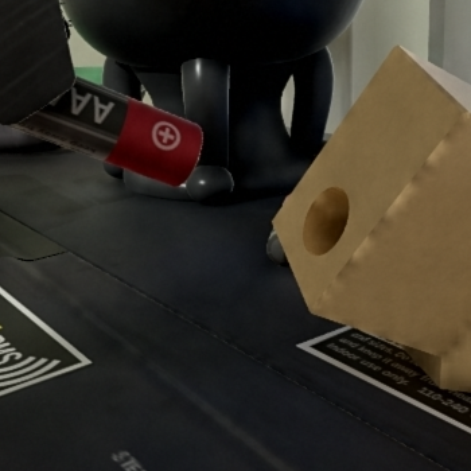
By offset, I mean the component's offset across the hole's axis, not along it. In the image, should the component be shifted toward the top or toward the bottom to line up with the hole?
Toward the bottom
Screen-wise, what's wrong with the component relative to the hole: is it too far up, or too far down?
It's too far up on the screen.
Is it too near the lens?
Yes
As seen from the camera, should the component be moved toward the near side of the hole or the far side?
far
